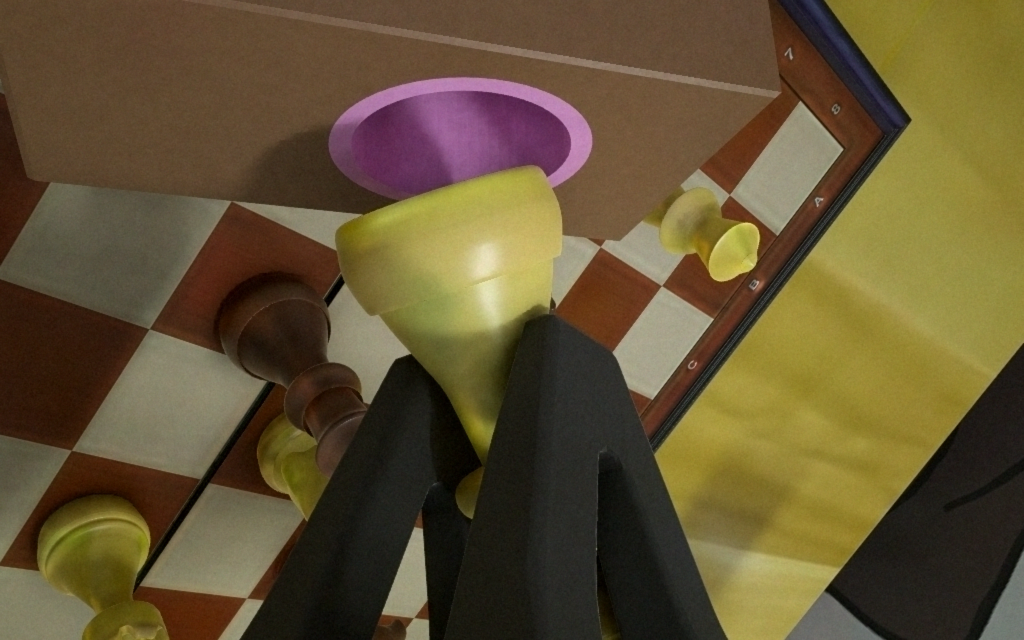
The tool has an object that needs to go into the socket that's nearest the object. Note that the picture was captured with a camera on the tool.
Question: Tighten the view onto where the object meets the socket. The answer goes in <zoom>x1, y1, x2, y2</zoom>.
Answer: <zoom>190, 0, 710, 520</zoom>
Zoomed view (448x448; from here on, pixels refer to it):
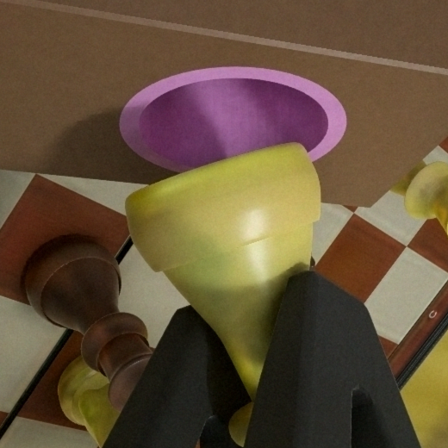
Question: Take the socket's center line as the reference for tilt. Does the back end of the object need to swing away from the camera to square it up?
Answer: No
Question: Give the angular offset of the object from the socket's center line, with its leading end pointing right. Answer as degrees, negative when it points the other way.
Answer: -17
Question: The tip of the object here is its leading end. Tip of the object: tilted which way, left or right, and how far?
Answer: 17° to the left
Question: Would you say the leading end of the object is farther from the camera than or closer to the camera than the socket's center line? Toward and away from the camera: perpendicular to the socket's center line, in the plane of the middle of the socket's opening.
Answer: closer
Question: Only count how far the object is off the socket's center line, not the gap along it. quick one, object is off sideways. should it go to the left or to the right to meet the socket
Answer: to the right
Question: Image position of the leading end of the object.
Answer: [213, 170]
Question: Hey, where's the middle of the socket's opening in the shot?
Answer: [233, 129]
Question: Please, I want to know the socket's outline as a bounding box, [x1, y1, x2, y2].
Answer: [138, 78, 328, 171]
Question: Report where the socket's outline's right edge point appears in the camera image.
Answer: [327, 128]
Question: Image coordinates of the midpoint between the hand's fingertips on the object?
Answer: [270, 300]
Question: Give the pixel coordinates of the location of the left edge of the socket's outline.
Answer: [138, 130]
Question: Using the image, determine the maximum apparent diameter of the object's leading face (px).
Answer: 190 px
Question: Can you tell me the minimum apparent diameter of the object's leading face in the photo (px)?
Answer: 14 px
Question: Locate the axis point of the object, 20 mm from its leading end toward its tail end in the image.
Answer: [259, 313]
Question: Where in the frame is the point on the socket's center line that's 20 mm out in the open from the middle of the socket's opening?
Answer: [237, 263]
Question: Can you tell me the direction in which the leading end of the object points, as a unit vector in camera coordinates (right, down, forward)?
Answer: [-0.31, -0.95, -0.07]
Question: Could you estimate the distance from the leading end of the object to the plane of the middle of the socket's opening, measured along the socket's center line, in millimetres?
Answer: 8.3 mm
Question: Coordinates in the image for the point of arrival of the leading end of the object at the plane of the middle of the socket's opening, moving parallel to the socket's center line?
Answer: [212, 114]
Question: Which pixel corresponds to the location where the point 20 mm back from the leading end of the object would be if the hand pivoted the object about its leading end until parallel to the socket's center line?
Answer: [215, 315]
